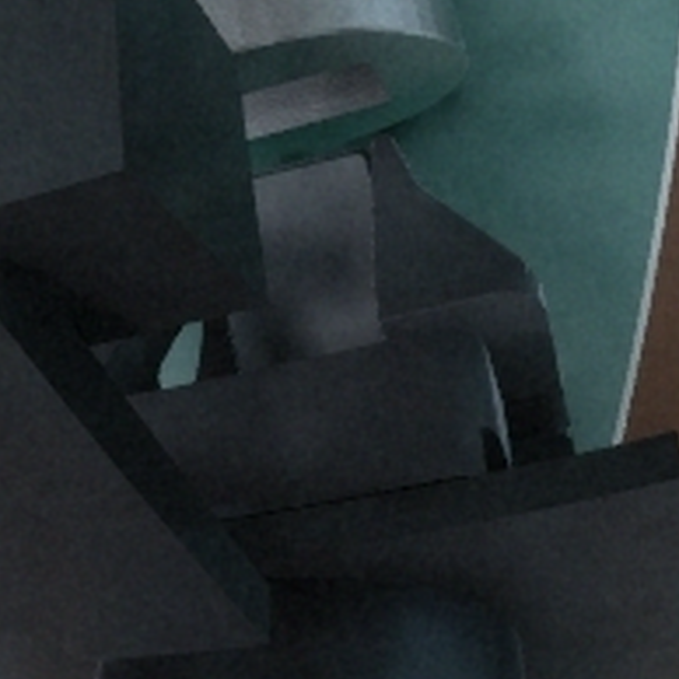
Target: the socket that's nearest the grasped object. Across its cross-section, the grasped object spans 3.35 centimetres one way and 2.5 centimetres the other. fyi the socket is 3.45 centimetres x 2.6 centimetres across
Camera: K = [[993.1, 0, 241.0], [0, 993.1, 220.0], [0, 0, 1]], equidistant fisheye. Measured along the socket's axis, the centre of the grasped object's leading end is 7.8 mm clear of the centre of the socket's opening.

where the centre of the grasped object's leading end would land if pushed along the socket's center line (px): (286, 130)
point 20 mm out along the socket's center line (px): (313, 211)
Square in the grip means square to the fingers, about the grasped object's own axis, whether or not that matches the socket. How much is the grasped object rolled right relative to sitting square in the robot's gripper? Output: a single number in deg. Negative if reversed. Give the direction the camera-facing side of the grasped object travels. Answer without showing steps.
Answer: 0
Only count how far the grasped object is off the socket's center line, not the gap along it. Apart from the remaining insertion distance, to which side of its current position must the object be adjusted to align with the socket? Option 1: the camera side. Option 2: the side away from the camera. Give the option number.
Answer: 1
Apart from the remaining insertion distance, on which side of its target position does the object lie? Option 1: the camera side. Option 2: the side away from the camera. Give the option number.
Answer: 2
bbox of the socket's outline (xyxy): [177, 60, 395, 145]
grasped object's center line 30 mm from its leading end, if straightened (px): (324, 319)
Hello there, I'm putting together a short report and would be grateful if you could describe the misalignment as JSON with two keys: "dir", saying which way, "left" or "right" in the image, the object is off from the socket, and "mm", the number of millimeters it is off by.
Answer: {"dir": "left", "mm": 1.9}
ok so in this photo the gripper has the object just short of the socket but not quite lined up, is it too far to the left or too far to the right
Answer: too far to the left
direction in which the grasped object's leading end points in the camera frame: [-0.22, -0.98, 0.03]
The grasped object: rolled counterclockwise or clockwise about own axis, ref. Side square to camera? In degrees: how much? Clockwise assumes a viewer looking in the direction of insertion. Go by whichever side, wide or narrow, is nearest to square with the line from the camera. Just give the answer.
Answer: counterclockwise, 12 degrees
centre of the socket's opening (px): (291, 106)
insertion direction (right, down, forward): [-0.18, -0.96, 0.20]
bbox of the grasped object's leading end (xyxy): [194, 144, 385, 187]
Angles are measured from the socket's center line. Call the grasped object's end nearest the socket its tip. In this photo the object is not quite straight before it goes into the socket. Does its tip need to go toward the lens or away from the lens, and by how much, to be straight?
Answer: Away from the lens, 10°
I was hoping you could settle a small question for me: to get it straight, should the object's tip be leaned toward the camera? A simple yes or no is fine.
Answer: No
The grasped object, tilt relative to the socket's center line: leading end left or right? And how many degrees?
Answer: left, 1 degree
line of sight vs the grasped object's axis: 86 degrees
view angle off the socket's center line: 72 degrees
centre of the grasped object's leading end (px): (293, 167)
